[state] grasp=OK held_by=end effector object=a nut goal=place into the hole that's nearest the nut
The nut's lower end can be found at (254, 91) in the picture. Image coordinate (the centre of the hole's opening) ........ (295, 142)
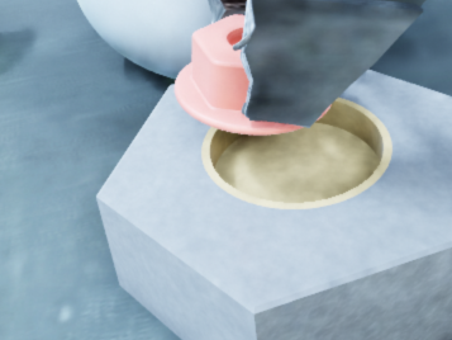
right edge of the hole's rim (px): (381, 136)
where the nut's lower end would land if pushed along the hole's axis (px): (257, 131)
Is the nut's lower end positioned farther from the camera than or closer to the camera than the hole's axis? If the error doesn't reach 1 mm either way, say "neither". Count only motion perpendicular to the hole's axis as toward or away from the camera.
farther
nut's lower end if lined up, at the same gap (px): (293, 100)
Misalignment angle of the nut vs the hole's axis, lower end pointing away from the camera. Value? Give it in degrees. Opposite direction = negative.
-0.8
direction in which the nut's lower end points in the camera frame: [-0.06, 0.89, 0.45]
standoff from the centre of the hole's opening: 11 mm
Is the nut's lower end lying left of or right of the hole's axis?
left
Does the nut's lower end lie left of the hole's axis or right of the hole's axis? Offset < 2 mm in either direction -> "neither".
left
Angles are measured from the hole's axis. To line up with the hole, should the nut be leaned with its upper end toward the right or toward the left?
Its upper end should be leaned toward the left.
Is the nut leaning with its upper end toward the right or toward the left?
Its upper end is leaning toward the right.
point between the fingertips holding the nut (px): (244, 83)
